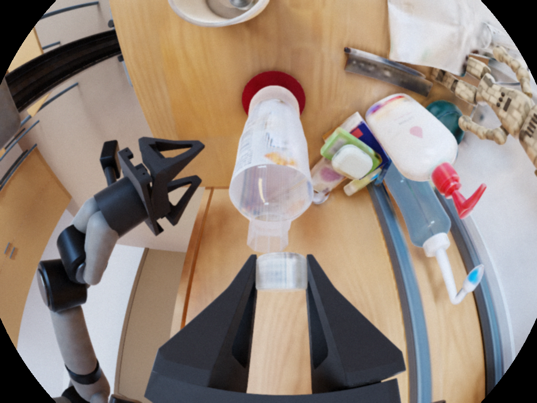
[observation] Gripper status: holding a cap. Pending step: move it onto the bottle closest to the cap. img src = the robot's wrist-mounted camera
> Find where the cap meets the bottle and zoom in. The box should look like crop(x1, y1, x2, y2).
crop(230, 210, 340, 320)
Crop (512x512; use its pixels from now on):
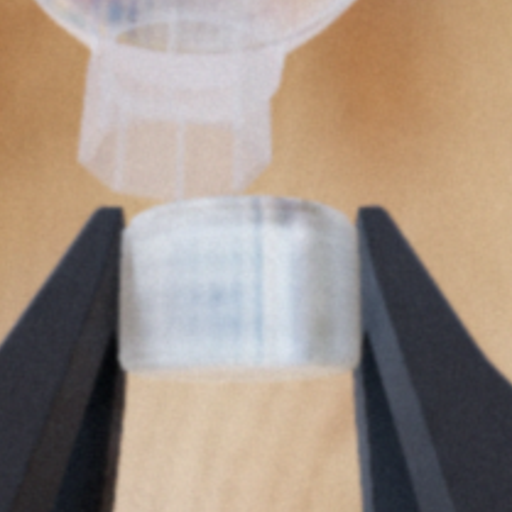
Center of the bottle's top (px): (173, 162)
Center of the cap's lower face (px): (239, 222)
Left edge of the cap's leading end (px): (130, 221)
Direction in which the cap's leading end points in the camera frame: [0.01, -0.87, 0.50]
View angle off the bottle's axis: 62 degrees
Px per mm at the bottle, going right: 8.0
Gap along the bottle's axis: 7 mm
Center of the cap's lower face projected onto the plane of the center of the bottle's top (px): (239, 176)
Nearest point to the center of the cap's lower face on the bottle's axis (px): (171, 209)

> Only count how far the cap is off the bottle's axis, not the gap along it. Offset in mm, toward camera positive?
-3 mm

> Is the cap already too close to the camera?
No

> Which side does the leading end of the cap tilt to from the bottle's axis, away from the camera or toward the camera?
Toward

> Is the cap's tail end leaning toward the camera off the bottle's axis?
No
